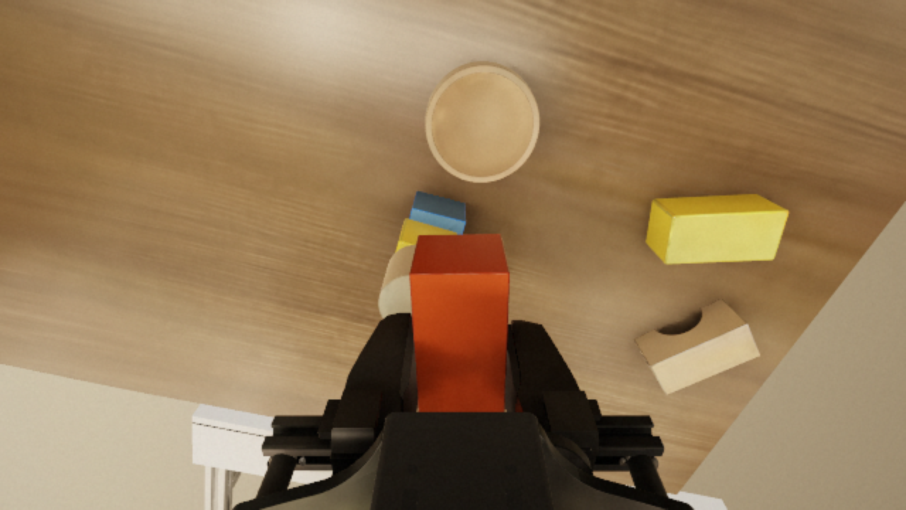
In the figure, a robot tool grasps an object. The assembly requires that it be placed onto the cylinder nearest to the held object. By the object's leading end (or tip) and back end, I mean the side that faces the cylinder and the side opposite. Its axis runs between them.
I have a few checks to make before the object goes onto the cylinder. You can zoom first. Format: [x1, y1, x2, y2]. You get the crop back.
[360, 170, 620, 430]
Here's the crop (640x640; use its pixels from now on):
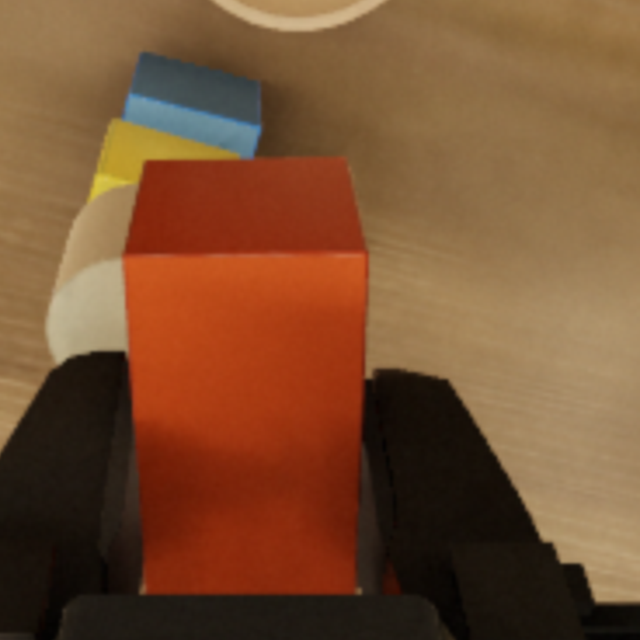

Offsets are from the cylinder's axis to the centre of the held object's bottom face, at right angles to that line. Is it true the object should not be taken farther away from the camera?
No

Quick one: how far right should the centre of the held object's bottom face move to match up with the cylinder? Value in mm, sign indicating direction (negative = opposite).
-18.8

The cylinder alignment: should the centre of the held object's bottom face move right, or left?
Left

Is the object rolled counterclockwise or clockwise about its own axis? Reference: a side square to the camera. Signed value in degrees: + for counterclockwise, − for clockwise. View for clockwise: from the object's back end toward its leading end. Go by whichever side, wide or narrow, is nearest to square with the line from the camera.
-1
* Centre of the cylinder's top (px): (131, 334)
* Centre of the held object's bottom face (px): (247, 340)
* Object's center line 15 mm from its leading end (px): (248, 398)
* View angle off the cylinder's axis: 34°
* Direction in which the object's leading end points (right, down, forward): [0.00, -0.42, 0.91]
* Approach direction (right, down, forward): [0.01, -0.45, 0.89]
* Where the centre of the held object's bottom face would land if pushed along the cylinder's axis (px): (247, 285)
